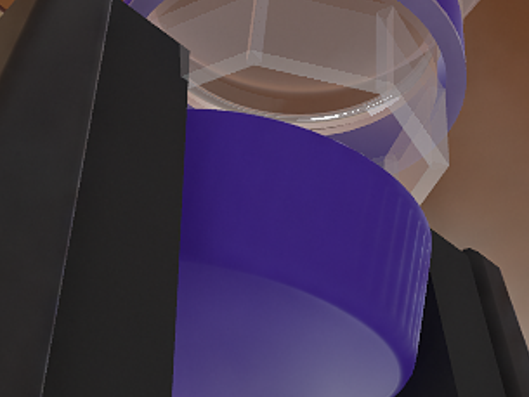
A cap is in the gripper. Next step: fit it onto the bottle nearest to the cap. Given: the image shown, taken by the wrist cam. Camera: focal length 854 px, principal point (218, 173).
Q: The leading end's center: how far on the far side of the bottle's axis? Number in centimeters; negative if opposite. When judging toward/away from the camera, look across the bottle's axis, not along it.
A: +0.6

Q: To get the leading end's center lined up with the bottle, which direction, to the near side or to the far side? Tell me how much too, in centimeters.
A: Near side, 0.6 cm

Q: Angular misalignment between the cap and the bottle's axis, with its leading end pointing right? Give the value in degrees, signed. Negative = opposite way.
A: +5

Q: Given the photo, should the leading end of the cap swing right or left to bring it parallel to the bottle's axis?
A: Left

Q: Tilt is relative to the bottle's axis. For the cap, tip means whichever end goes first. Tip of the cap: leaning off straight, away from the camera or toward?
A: Toward

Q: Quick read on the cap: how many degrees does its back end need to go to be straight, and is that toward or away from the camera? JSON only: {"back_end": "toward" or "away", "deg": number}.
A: {"back_end": "toward", "deg": 3}
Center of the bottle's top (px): (276, 169)
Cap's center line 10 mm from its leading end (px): (216, 329)
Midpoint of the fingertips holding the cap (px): (228, 214)
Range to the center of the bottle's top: 7.1 cm
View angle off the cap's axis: 60°
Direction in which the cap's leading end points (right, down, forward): [0.20, -0.82, 0.54]
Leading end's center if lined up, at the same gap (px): (274, 185)
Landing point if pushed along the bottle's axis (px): (241, 209)
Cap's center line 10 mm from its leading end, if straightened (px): (227, 328)
